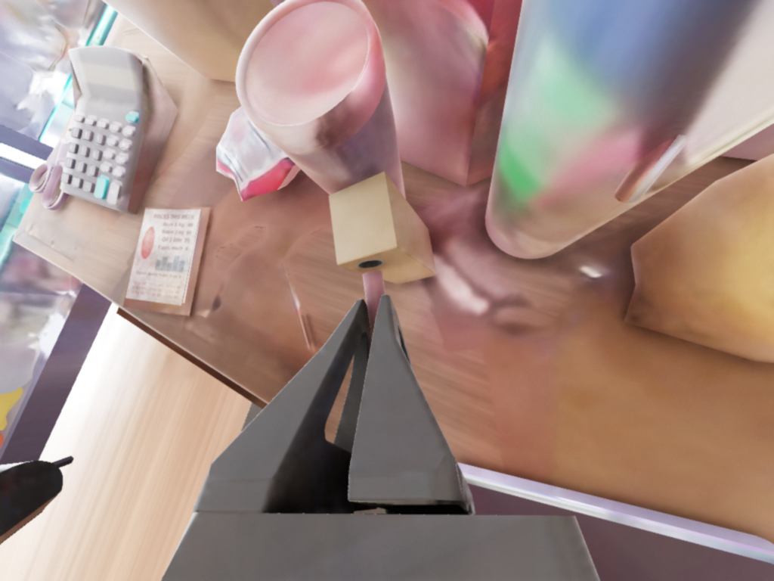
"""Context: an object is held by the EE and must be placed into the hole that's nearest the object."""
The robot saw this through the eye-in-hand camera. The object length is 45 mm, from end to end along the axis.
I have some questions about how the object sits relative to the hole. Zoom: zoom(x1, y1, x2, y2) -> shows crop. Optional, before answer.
zoom(320, 240, 420, 340)
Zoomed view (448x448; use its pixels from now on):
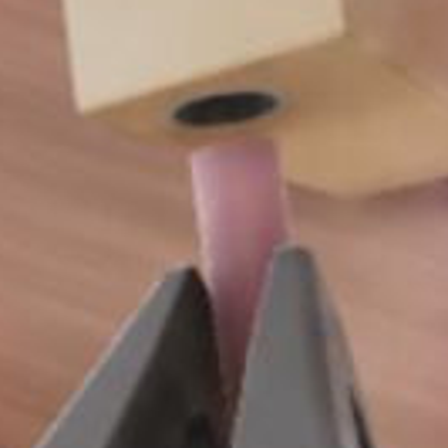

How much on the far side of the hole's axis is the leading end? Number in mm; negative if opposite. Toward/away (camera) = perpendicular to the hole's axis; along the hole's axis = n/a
5

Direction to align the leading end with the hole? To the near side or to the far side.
near side

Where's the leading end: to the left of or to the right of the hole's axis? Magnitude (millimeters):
0 mm

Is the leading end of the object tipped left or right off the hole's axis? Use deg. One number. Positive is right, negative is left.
0

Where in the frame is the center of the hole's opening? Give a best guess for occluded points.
x=225, y=109

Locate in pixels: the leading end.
x=234, y=151

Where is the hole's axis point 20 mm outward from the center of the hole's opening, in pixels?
x=252, y=293

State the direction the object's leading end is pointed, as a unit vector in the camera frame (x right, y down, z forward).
[-0.15, -0.97, 0.16]

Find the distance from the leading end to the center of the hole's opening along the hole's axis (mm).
4

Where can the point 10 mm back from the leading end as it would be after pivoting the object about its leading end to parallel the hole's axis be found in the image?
x=247, y=239

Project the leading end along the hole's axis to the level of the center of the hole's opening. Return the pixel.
x=229, y=121
